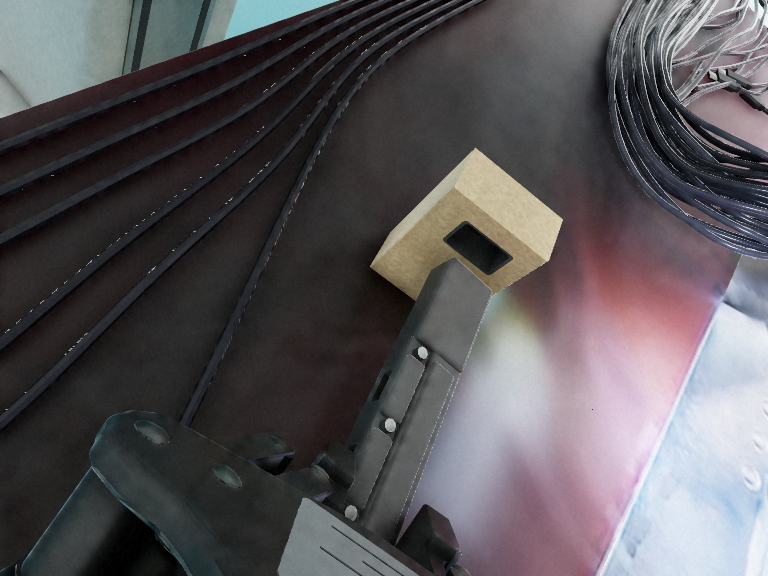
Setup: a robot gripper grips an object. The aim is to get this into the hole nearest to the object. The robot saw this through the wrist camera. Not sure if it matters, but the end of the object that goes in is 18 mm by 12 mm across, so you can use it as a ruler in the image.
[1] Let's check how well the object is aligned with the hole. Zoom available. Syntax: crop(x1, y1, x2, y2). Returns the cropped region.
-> crop(270, 170, 600, 500)
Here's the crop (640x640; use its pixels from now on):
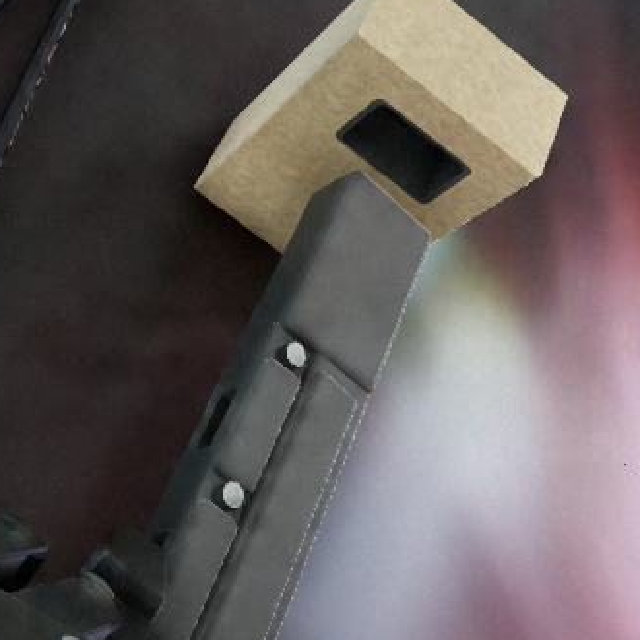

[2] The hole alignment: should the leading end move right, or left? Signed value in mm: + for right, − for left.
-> 0

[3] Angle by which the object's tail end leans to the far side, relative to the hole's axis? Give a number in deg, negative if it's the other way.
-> -1

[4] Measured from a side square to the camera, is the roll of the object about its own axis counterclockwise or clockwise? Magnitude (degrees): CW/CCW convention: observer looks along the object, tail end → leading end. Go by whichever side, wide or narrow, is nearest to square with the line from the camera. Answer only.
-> Clockwise, 28°

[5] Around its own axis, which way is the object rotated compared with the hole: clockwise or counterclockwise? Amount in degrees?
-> Clockwise, 7°

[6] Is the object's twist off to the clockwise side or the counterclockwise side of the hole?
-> clockwise
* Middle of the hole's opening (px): [402, 153]
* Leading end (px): [373, 212]
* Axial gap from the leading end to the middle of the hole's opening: 15 mm
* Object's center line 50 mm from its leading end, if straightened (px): [257, 466]
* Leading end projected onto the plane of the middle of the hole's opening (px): [402, 149]
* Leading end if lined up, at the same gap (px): [373, 215]
